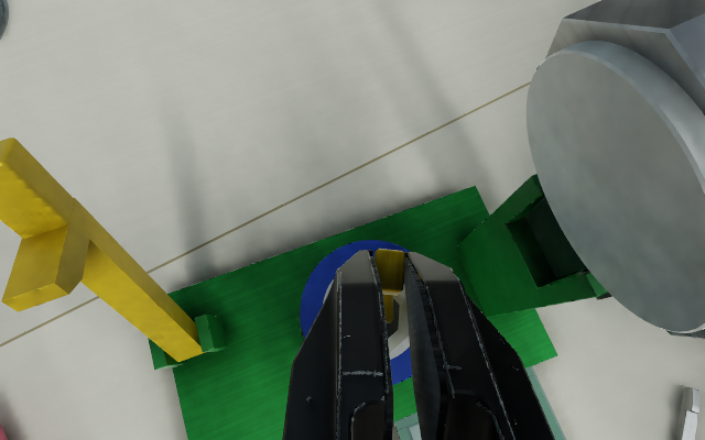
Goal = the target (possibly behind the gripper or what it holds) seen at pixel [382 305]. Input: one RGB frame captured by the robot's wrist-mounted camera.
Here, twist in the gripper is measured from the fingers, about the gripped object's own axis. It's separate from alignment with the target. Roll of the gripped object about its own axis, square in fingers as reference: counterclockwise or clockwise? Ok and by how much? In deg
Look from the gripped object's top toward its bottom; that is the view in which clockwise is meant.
clockwise, 7°
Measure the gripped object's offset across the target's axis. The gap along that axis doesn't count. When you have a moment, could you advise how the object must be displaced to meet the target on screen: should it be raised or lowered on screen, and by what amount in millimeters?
Lowered, 5.6 mm
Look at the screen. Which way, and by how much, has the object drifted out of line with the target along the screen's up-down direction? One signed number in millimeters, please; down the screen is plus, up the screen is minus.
-5.6 mm
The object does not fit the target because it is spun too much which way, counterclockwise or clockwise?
clockwise
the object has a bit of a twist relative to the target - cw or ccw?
cw
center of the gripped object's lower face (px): [387, 274]
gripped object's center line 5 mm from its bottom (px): [388, 271]
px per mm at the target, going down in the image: 2.9
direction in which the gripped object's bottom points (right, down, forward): [0.01, 0.30, 0.95]
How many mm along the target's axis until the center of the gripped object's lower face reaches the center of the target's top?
Can't tell exactly when looking along the axis: probably 23 to 38 mm. A side view would settle it.
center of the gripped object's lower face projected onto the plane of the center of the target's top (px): [380, 289]
